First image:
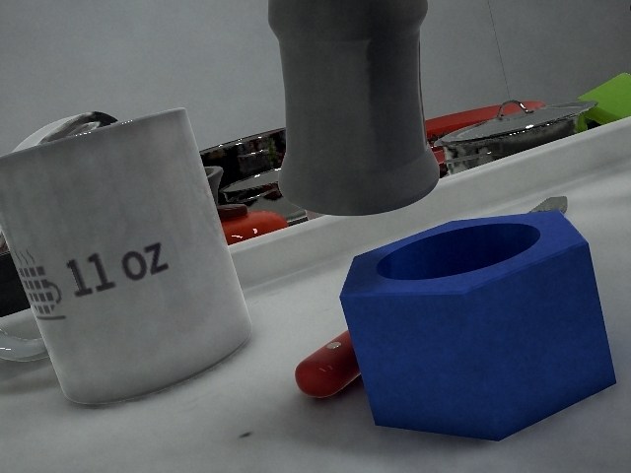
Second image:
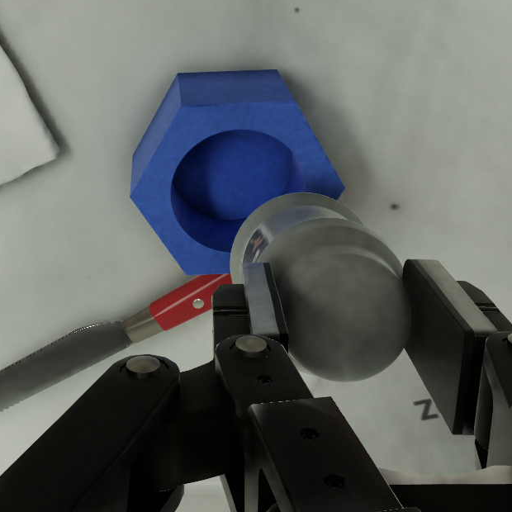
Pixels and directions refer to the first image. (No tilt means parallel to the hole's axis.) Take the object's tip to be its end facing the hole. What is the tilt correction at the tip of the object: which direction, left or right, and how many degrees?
Right, 11°
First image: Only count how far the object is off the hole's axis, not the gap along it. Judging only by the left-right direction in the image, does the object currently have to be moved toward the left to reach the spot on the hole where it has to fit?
No
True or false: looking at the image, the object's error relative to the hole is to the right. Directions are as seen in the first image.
False
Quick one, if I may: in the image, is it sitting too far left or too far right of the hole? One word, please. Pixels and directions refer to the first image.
left
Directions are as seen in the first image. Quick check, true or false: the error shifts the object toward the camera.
False
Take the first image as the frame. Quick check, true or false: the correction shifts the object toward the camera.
True
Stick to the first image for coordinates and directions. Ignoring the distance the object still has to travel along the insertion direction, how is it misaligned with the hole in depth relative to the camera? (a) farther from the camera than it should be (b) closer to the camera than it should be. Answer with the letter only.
a
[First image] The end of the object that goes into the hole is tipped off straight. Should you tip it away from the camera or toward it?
toward
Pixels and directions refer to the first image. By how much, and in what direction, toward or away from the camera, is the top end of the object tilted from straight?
17° toward the camera
